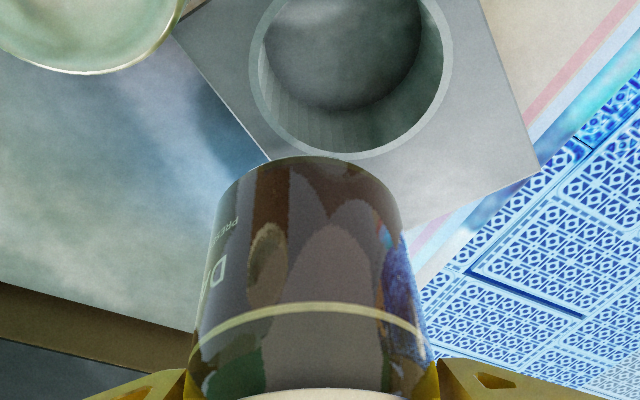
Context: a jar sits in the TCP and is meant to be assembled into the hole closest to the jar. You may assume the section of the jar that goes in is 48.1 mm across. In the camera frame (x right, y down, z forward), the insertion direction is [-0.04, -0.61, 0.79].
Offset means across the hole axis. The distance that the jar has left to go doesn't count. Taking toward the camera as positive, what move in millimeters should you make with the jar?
28 mm
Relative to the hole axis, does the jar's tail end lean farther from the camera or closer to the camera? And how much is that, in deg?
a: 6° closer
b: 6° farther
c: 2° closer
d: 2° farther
b
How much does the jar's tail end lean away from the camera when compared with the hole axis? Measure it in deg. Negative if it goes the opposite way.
6
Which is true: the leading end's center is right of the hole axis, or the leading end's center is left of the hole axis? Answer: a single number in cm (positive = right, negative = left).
-1.6
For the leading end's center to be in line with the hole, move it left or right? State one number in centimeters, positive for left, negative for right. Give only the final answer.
-1.6
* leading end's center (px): [307, 219]
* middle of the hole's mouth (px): [350, 74]
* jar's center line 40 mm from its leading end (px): [311, 358]
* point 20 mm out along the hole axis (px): [358, 106]
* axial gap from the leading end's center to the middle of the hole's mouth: 2.7 cm
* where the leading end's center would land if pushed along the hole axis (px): [305, 164]
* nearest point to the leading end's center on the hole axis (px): [361, 120]
